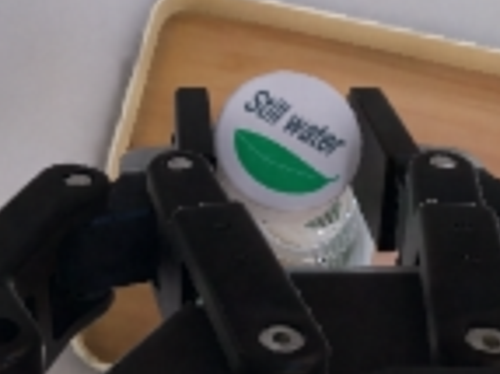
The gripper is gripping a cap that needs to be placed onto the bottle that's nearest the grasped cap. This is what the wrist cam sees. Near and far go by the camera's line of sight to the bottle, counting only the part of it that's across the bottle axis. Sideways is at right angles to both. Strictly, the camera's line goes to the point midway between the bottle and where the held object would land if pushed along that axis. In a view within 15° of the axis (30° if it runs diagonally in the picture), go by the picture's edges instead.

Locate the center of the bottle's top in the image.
(311, 187)

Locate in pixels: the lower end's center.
(278, 156)

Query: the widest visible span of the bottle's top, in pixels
98 px

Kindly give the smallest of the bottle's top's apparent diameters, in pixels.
91 px

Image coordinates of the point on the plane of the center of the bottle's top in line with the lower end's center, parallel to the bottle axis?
(263, 191)

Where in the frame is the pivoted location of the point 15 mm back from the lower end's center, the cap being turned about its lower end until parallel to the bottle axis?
(287, 137)

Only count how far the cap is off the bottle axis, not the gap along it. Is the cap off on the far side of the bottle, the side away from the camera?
No

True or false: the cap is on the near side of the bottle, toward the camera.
True

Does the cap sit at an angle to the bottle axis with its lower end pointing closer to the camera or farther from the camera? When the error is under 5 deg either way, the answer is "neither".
neither

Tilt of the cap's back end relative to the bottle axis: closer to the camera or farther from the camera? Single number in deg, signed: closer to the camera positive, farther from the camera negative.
1
